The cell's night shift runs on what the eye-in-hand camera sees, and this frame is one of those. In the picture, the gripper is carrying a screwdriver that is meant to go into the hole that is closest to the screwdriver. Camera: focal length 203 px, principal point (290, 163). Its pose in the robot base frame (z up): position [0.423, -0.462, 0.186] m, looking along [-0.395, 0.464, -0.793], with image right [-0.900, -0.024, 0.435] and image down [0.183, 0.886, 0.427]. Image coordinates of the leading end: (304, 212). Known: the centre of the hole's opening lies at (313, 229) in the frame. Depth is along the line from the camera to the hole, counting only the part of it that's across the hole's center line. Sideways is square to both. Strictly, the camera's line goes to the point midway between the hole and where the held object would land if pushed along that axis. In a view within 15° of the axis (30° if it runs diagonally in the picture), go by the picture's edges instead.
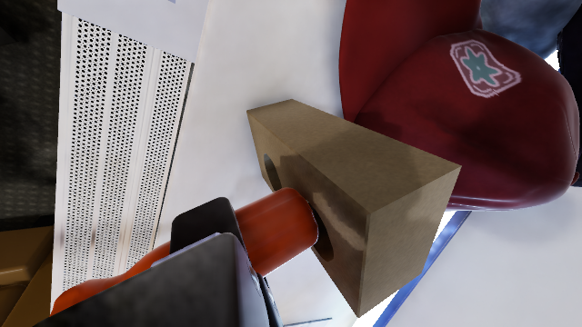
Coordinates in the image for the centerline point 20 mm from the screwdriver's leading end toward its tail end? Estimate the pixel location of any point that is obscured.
(266, 233)

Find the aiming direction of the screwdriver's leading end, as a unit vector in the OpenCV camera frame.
[0.86, -0.37, 0.35]

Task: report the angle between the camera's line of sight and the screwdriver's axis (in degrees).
72°

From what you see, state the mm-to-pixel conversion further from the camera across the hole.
0.6

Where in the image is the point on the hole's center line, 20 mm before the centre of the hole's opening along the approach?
(273, 248)

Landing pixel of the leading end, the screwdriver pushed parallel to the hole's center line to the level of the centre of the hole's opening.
(306, 211)

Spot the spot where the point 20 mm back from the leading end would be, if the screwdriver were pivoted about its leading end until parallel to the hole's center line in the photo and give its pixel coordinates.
(265, 230)

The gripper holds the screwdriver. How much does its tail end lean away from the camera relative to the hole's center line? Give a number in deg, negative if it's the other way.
-2

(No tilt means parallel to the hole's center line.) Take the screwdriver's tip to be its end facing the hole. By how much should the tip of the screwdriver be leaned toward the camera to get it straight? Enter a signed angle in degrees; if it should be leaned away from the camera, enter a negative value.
2°

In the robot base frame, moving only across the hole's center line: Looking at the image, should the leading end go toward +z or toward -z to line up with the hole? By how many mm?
+z, 6.0 mm

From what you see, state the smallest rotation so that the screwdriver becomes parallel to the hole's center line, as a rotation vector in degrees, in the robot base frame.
[-1, 4, -1]

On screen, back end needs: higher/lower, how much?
Higher, 4°

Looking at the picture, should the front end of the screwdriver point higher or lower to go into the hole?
lower

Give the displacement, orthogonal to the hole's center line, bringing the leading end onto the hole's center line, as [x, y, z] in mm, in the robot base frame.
[-1.0, 5.8, 6.0]

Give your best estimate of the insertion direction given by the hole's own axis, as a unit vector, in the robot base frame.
[-0.99, -0.16, 0.00]

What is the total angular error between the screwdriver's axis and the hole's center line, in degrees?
4°
